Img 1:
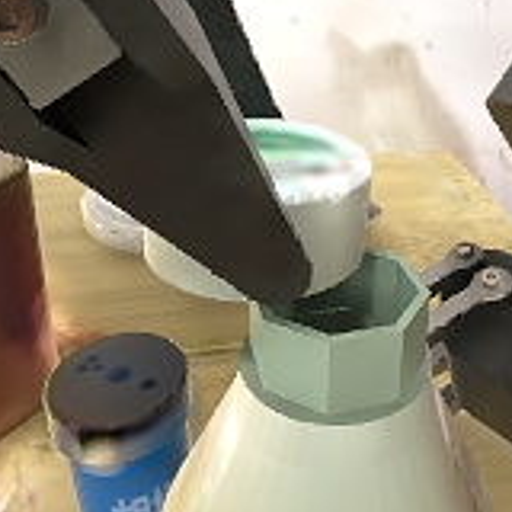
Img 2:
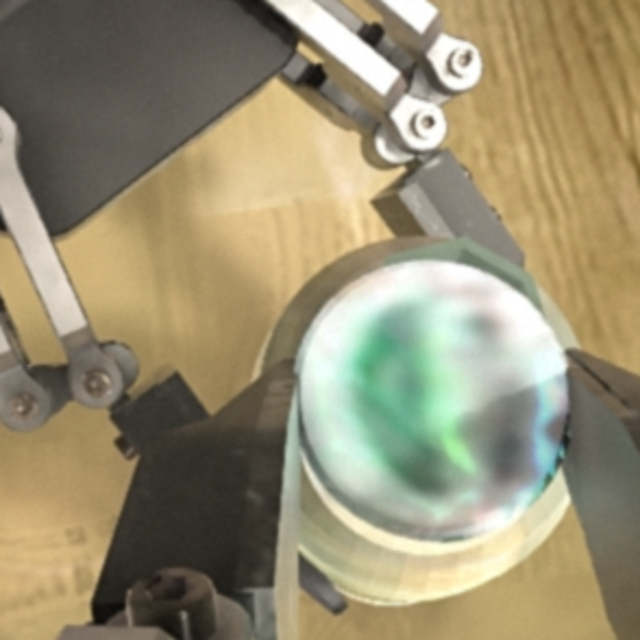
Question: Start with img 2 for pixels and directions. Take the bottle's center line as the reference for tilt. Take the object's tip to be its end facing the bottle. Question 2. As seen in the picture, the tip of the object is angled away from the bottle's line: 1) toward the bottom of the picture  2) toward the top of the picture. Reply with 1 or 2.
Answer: 1

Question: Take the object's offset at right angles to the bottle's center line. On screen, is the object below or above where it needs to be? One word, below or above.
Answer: below

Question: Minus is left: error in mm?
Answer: -3.8 mm
